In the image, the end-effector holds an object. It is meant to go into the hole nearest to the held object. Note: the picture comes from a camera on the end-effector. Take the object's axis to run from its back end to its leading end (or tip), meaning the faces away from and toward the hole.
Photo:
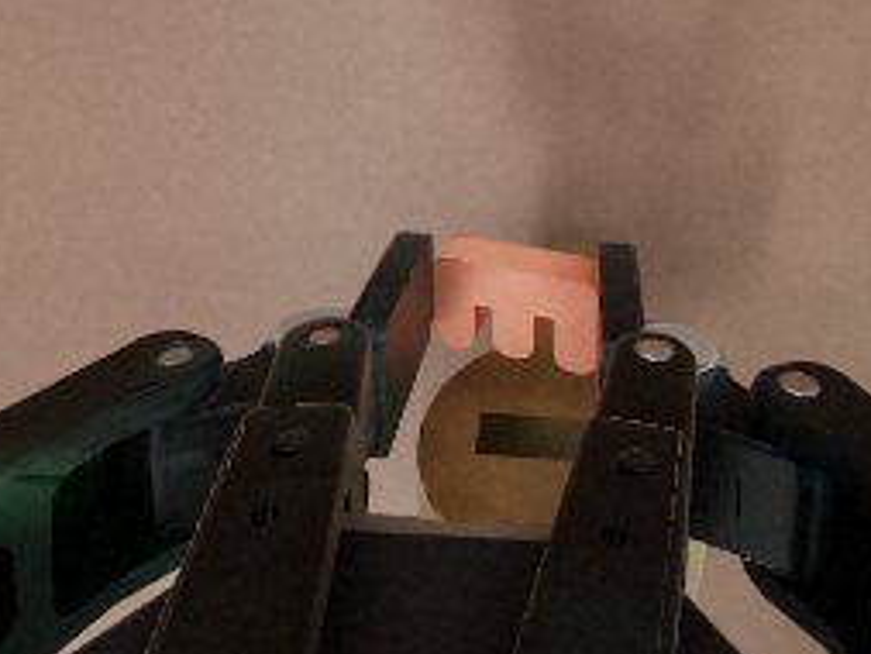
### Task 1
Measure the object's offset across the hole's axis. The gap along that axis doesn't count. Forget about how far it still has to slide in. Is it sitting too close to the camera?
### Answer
No
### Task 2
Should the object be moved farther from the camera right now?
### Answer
No
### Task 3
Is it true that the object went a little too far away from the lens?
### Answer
Yes
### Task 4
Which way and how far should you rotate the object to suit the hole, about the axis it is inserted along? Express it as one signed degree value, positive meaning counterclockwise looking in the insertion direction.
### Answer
+12°
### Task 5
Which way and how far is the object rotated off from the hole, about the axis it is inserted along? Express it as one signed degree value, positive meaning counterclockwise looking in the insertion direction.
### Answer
-12°
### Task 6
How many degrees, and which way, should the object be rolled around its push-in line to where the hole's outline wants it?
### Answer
12° counterclockwise.
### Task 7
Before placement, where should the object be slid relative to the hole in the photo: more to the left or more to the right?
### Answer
It should be slid more to the right.
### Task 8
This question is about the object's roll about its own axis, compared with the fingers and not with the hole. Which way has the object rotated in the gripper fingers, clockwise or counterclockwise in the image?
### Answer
Clockwise
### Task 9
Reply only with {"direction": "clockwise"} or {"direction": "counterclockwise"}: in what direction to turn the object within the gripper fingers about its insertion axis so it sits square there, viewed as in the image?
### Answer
{"direction": "counterclockwise"}
